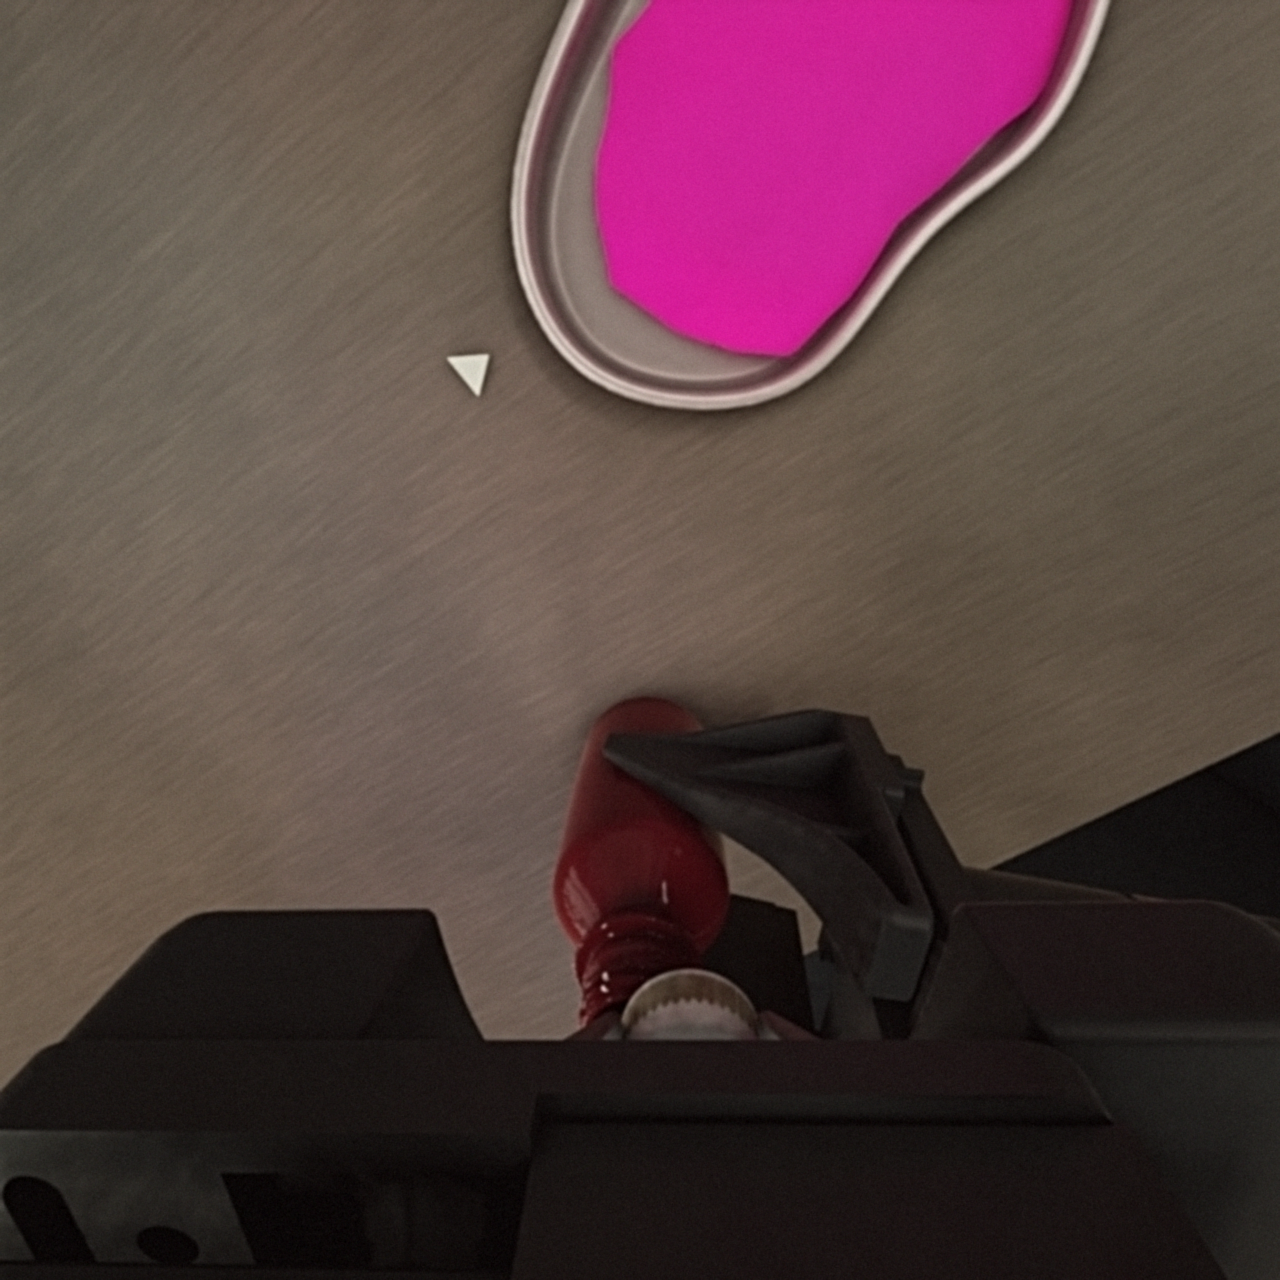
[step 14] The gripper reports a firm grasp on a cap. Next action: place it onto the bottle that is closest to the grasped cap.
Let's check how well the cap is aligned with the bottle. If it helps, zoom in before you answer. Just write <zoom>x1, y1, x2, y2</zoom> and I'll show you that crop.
<zoom>450, 770, 860, 1180</zoom>
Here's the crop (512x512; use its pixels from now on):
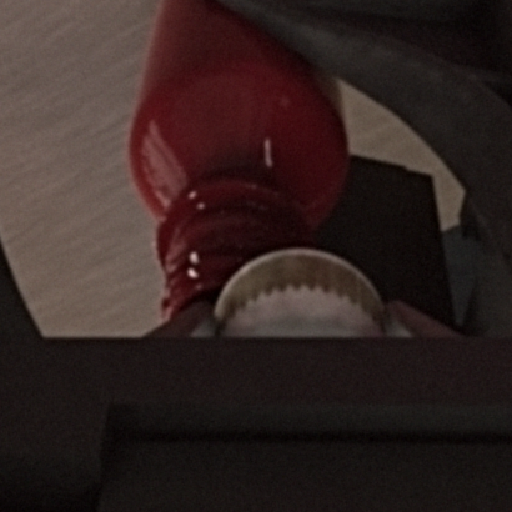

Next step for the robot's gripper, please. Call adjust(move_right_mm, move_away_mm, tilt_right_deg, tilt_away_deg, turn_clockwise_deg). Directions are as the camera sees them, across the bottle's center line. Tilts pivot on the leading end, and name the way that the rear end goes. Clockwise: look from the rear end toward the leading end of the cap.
adjust(-12.4, 8.8, 0, 12, 0)
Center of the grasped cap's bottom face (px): (299, 328)
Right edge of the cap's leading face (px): (386, 330)
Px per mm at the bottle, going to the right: 5.4
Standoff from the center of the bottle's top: 6.8 mm
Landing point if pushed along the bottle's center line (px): (298, 296)
